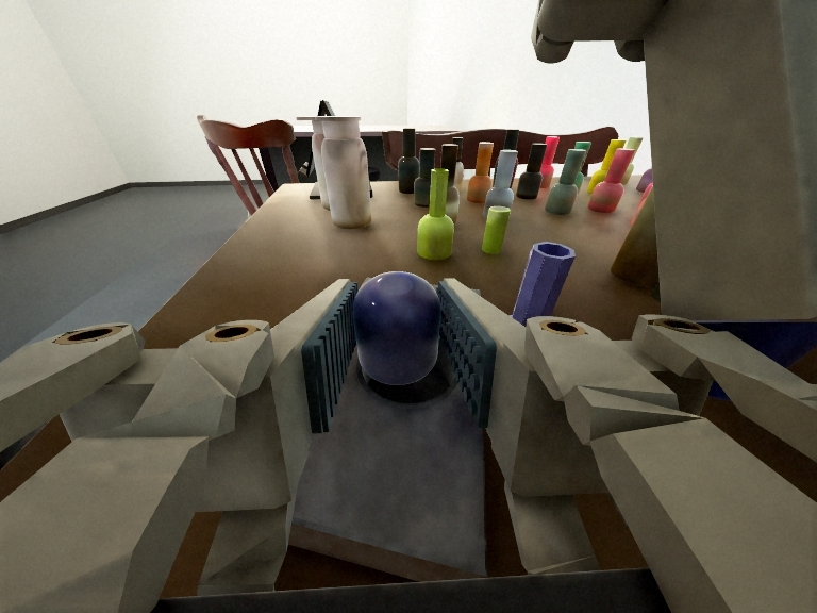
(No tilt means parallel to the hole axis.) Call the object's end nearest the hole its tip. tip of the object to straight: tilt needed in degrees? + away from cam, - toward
-4°

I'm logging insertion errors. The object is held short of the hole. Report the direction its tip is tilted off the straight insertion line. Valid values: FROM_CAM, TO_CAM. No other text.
FROM_CAM

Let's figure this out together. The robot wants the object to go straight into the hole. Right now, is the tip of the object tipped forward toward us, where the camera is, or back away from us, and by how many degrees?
Back away from us, 4 degrees.

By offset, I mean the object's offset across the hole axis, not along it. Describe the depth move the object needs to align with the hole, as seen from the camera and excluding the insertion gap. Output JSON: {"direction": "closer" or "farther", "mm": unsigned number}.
{"direction": "closer", "mm": 3.3}

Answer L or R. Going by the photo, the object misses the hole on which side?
L
